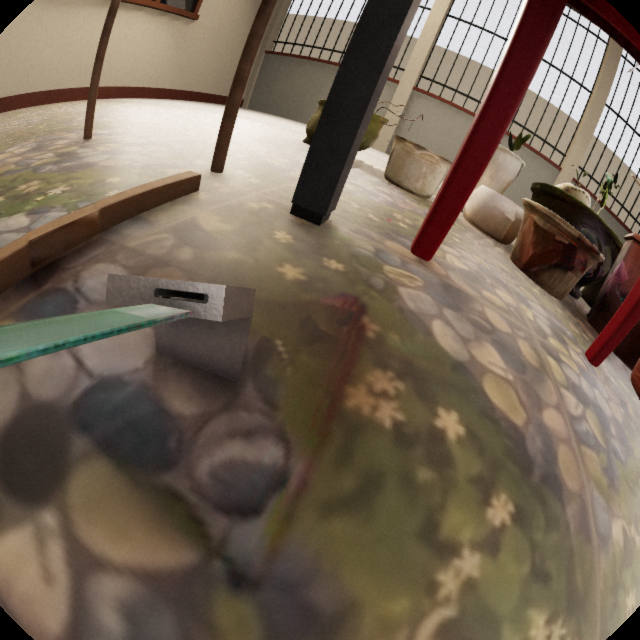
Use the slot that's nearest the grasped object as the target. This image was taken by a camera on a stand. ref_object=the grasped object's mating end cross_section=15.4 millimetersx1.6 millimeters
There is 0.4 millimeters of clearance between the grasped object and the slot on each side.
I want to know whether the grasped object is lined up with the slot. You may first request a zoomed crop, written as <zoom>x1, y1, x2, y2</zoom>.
<zoom>10, 150, 260, 400</zoom>
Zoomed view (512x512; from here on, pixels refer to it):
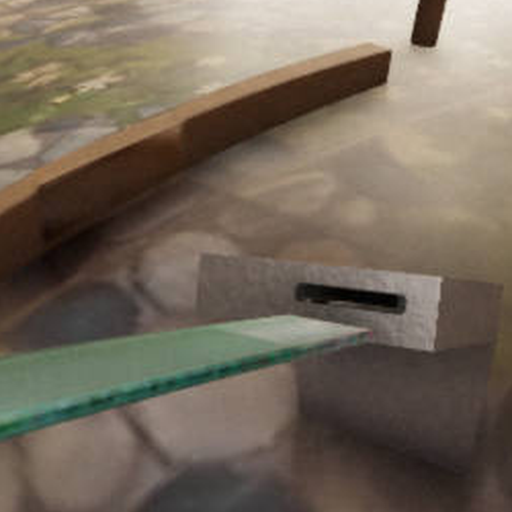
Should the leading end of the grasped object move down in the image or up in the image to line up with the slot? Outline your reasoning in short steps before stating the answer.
Leading end at [329, 327], slot at [347, 297]
Gap along the axis ≈ 3.0 mm
Pushed straight in, it lands at [340, 326]
Its miss has a component of 28.7 px down in the image
Scale that way ≈ 7.17 px/mm
Offset = 28.7 / 7.17 = 4.0 mm
So: up
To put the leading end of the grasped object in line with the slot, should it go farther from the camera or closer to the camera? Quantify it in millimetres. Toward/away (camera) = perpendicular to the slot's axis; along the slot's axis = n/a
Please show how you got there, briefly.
Leading end at [329, 327], slot at [347, 297]
Gap along the axis ≈ 3.0 mm
Pushed straight in, it lands at [340, 326]
Its miss has a component of 7.6 px farther from the camera
Scale that way ≈ 5.9 px/mm
Offset = 7.6 / 5.9 = 1.3 mm
So: closer, 1.3 mm
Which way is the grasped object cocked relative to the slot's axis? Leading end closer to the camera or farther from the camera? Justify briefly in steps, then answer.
If it were straight, the grasped object would be seen about 33° from end-on
It's seen about 35° from end-on
Its back end leans 35 - 33 = 2° farther from the camera, so its leading end points closer to the camera
So: closer
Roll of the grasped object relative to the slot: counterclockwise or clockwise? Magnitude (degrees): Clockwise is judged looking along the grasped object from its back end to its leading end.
clockwise, 2°
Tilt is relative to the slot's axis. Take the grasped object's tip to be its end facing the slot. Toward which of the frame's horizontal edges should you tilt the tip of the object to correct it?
Toward the bottom edge
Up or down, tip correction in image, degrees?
Down 3°
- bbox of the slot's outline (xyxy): [301, 284, 398, 311]
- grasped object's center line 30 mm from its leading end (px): [164, 355]
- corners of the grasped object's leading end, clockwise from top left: [288, 314], [375, 330], [374, 342], [287, 325]
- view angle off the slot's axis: 31°
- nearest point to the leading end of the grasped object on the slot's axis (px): [336, 297]
